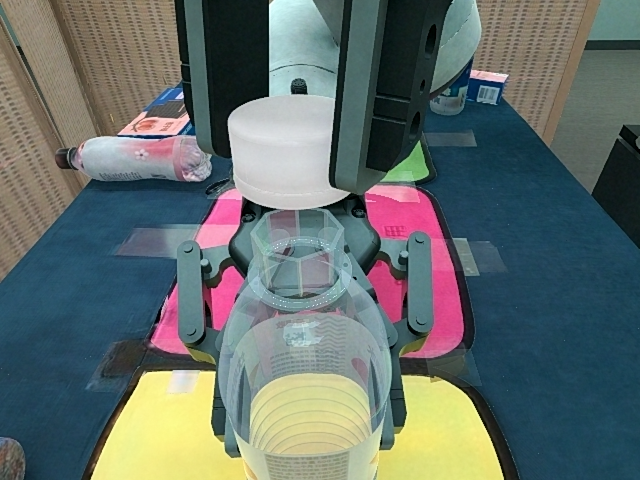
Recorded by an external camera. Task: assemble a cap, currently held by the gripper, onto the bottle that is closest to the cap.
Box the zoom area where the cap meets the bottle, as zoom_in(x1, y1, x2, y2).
zoom_in(130, 70, 390, 330)
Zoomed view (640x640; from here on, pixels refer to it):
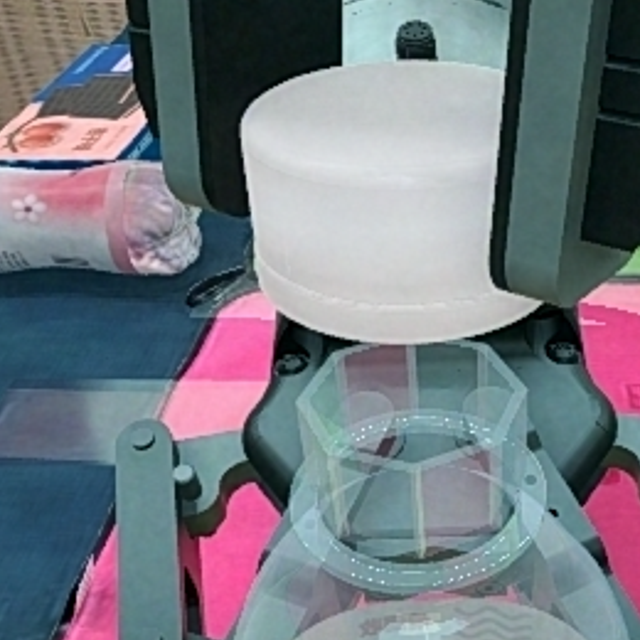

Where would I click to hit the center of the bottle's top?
(412, 394)

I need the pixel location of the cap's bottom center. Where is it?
(410, 264)

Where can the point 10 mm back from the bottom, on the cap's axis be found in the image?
(407, 175)

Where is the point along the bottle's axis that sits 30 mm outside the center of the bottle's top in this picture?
(395, 148)

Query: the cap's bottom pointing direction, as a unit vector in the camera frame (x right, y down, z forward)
[0.00, 0.80, 0.59]

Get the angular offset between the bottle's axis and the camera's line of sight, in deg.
52.8°

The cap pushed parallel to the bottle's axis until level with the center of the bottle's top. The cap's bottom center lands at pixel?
(418, 387)

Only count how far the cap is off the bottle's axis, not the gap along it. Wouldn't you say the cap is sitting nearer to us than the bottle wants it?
No

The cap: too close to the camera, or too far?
Too far

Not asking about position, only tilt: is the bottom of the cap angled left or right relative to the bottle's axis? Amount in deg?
left, 1.3°

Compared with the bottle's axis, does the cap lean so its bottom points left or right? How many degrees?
left, 1.3°

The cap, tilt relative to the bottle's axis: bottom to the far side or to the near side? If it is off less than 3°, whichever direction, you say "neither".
neither

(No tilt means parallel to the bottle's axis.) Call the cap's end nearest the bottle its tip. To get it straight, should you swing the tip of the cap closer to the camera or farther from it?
farther
